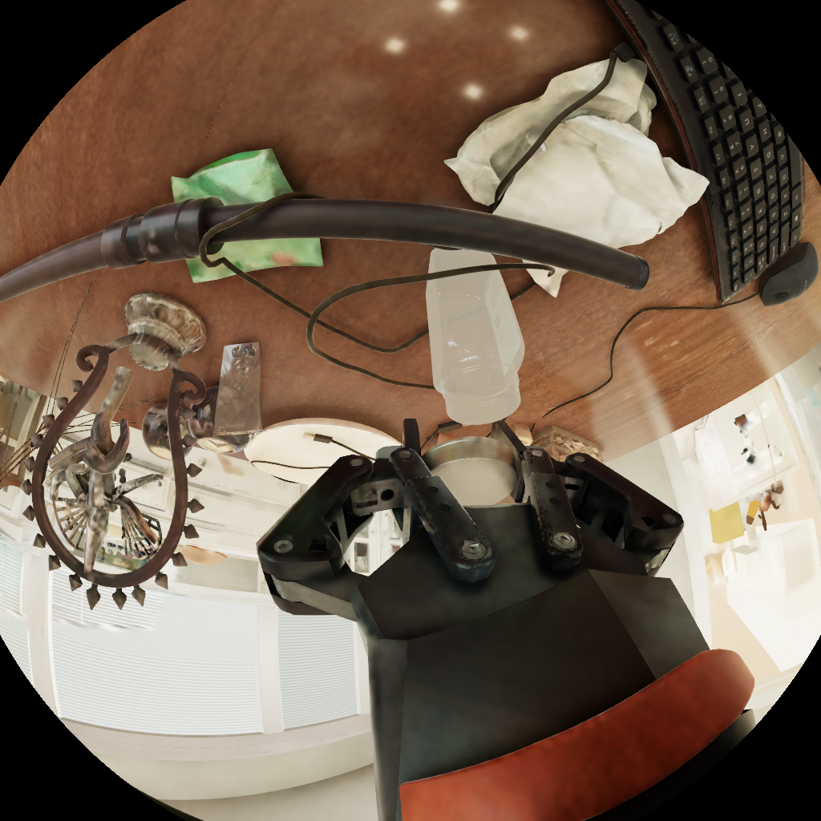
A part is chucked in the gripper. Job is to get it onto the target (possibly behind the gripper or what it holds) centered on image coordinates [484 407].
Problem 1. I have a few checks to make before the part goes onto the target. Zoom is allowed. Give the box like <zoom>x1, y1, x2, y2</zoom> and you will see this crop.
<zoom>360, 290, 560, 490</zoom>
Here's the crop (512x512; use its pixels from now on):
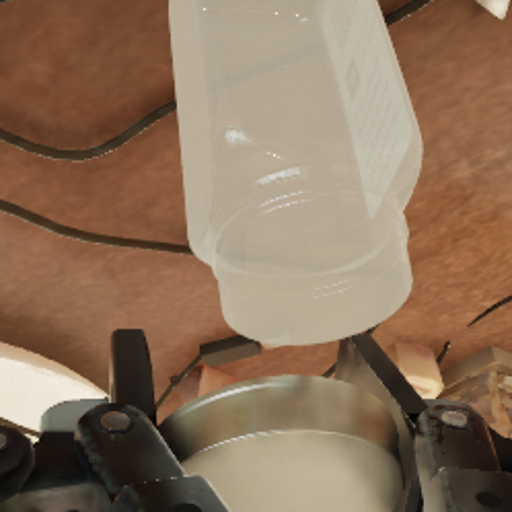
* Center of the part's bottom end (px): [270, 457]
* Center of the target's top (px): [318, 300]
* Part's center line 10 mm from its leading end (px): [276, 505]
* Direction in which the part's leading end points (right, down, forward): [-0.01, -0.70, 0.71]
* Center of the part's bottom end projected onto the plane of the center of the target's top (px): [252, 315]
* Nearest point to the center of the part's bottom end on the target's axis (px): [342, 443]
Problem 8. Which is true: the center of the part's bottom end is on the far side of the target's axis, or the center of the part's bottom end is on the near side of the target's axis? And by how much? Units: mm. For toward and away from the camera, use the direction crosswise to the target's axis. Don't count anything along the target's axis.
1.5 mm to the far side
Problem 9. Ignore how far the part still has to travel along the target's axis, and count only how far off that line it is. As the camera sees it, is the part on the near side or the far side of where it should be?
the far side
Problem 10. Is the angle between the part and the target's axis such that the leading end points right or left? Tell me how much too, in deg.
2° left
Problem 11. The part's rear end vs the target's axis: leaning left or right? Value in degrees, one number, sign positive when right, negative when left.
2
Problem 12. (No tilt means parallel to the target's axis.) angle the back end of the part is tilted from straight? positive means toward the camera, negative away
+15°
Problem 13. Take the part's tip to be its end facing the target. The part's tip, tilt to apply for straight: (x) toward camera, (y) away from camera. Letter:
x
